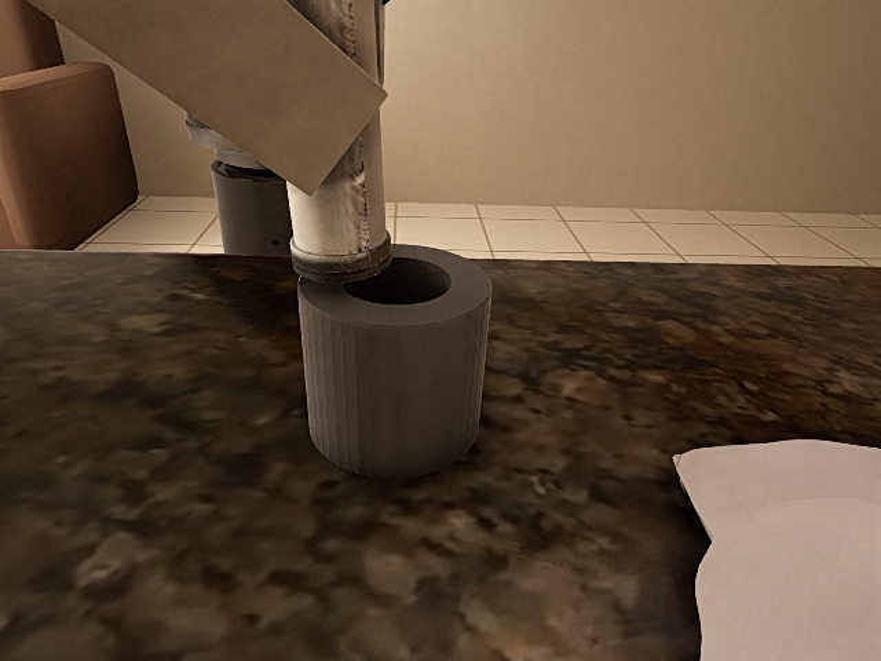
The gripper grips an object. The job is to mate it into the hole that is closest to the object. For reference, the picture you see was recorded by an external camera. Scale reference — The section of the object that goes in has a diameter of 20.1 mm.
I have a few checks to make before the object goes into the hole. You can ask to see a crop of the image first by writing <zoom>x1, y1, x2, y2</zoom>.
<zoom>80, 0, 530, 450</zoom>
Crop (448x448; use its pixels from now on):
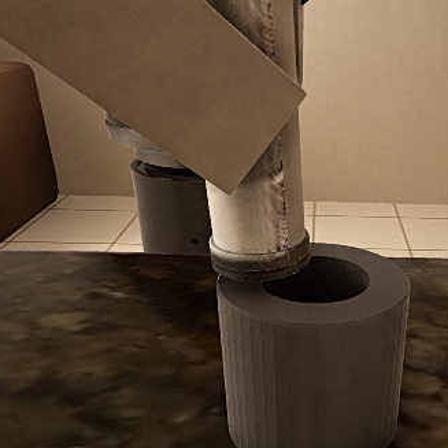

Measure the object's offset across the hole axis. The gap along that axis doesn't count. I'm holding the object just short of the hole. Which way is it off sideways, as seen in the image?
Left.

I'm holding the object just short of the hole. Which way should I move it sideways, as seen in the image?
Right.

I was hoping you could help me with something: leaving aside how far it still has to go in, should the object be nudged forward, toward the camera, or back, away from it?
forward

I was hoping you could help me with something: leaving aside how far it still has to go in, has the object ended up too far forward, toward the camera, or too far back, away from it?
back

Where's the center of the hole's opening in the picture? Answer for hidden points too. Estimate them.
(314, 277)

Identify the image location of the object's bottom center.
(262, 261)

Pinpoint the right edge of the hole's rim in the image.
(370, 277)

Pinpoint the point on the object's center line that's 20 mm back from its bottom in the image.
(252, 164)

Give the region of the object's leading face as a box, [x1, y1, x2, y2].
[212, 243, 310, 283]

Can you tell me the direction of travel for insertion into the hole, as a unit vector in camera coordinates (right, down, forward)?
[-0.04, 0.87, 0.50]

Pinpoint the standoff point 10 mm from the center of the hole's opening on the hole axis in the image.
(315, 231)

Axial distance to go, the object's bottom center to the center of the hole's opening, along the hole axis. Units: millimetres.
2.4 mm

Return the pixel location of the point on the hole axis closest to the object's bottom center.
(314, 266)

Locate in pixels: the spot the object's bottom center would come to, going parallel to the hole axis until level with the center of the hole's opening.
(262, 272)
